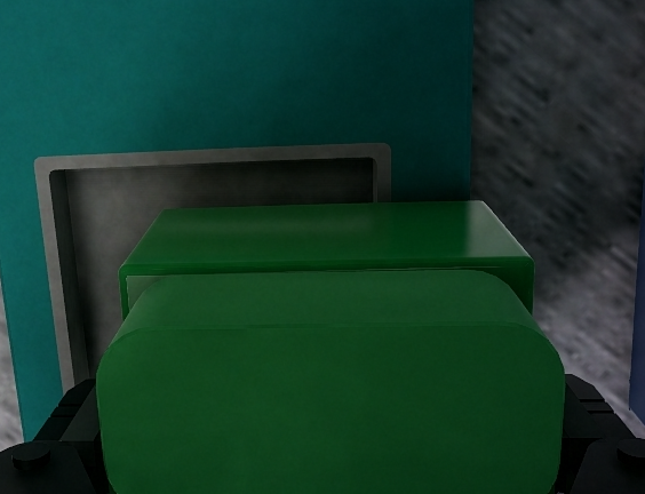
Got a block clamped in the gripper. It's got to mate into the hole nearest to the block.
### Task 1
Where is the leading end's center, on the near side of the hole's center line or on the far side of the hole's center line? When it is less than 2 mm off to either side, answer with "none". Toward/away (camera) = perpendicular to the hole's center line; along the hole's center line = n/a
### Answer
Far side
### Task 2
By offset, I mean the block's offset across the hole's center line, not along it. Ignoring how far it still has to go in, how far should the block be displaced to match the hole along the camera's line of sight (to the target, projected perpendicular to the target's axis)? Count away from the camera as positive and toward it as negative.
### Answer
-4.6 mm
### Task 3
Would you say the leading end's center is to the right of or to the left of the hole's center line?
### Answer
Right
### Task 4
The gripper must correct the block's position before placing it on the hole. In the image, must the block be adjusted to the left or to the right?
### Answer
To the left
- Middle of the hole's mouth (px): (220, 318)
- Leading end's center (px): (323, 355)
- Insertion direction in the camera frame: [0.06, -0.28, 0.96]
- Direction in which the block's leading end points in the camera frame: [0.07, -0.28, 0.96]
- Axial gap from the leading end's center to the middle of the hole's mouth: 1.9 mm
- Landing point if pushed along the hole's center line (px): (323, 351)
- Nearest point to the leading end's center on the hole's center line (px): (219, 321)
